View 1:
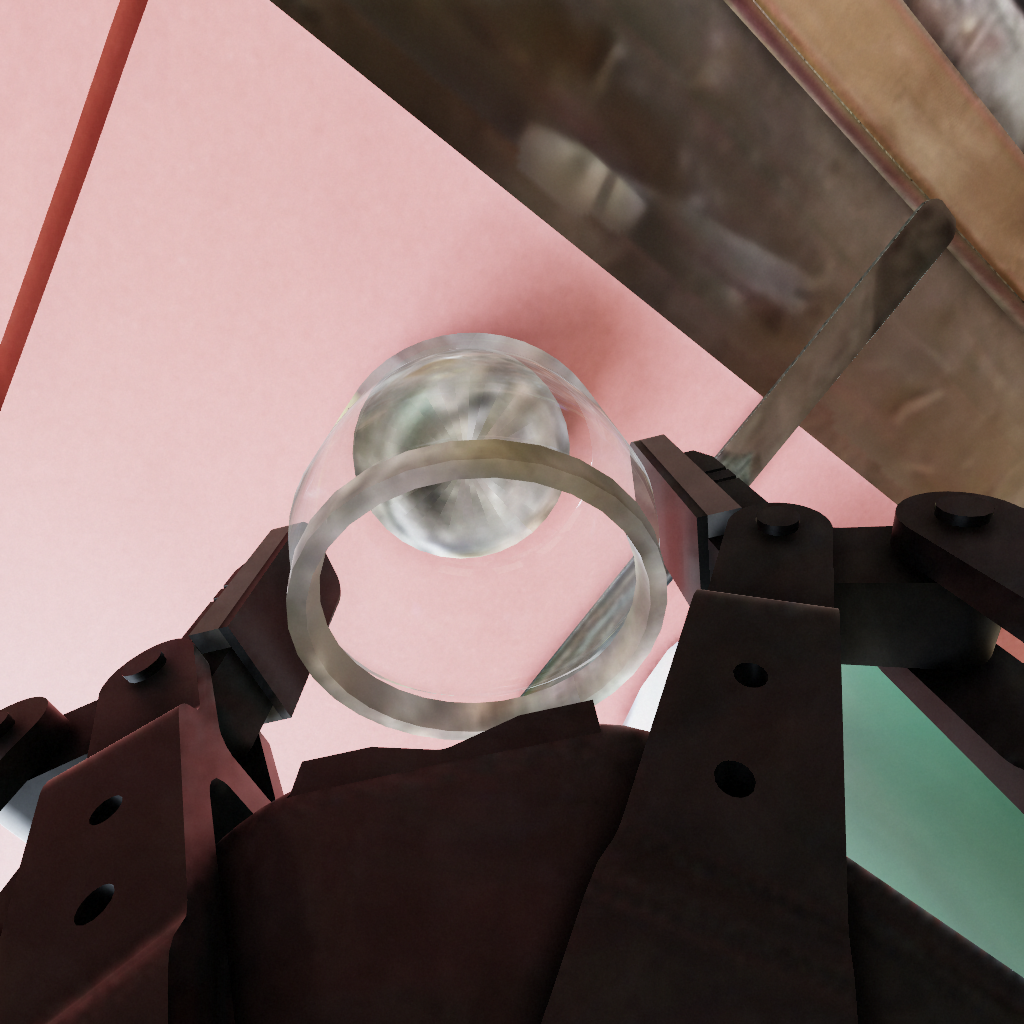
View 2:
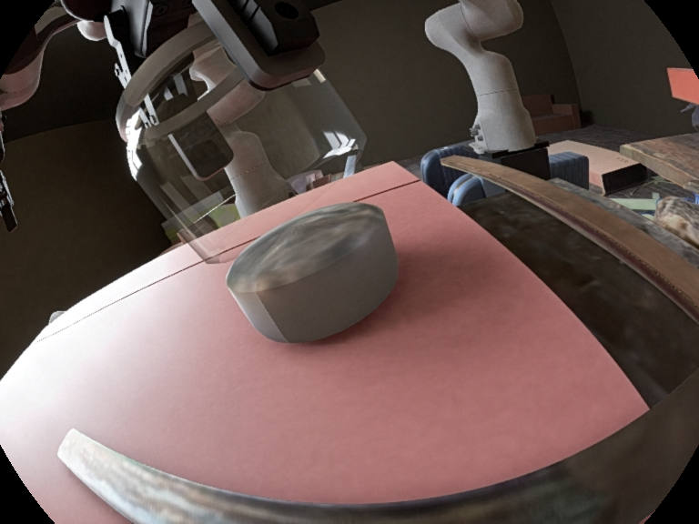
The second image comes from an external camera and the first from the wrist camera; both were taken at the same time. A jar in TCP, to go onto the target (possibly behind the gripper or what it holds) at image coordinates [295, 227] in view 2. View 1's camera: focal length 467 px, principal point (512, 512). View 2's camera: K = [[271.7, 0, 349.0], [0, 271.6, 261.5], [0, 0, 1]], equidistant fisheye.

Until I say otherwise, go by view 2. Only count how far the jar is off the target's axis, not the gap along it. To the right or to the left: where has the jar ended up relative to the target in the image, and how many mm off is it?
To the right, 1 mm

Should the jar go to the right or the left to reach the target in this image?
The left

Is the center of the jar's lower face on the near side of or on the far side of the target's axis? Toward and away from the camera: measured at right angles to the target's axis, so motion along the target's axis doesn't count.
near side

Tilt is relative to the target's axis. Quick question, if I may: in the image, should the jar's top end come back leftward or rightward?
It should come back 14° rightward.

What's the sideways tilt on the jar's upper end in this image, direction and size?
Left, 14°

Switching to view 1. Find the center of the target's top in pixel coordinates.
(467, 463)

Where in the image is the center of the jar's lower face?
(475, 468)

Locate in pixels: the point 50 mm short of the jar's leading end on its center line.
(481, 580)

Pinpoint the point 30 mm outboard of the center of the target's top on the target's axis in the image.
(474, 487)

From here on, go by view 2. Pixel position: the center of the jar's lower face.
(286, 200)

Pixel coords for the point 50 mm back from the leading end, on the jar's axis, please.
(209, 99)

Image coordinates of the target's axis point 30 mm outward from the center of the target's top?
(264, 158)

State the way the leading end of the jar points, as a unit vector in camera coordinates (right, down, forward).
[0.54, 0.71, 0.45]

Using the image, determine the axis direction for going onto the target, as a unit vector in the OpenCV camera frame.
[0.34, 0.84, 0.43]

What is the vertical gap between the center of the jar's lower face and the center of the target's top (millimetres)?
12 mm

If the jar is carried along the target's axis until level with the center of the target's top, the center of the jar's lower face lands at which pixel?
(298, 227)

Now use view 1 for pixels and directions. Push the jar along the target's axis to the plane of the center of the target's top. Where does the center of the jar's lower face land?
(472, 460)

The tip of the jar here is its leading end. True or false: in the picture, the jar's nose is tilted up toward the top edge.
True
